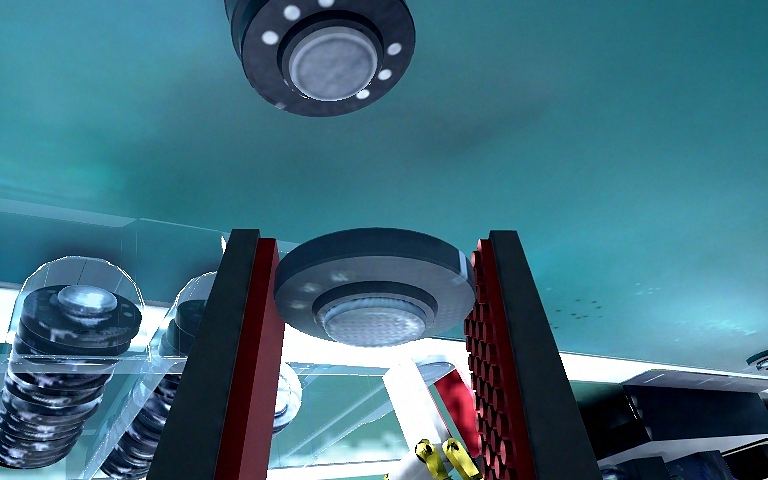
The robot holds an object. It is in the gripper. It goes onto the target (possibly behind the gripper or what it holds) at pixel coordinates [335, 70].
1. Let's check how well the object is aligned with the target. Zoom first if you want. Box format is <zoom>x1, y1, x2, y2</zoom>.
<zoom>190, 0, 620, 430</zoom>
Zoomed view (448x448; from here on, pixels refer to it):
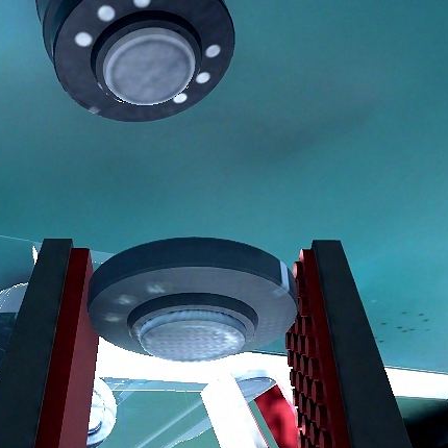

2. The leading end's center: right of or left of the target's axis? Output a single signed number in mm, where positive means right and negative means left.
-2.6

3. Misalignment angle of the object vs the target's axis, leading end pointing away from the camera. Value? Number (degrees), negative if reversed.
2

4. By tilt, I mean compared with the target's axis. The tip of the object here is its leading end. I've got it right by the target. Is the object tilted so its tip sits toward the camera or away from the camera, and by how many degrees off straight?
Tip away from the camera, 2°

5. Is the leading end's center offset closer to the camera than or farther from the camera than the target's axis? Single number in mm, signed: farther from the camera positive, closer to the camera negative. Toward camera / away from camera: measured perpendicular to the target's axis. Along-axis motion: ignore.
12.6

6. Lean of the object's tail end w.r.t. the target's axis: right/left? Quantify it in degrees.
11 degrees left

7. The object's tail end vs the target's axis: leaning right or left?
Left
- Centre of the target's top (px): (151, 73)
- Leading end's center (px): (192, 292)
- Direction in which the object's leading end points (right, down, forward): [-0.02, -0.84, 0.54]
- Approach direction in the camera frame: [-0.22, -0.83, 0.51]
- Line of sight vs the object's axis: 62 degrees
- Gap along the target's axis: 42.0 mm
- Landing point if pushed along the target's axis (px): (149, 120)
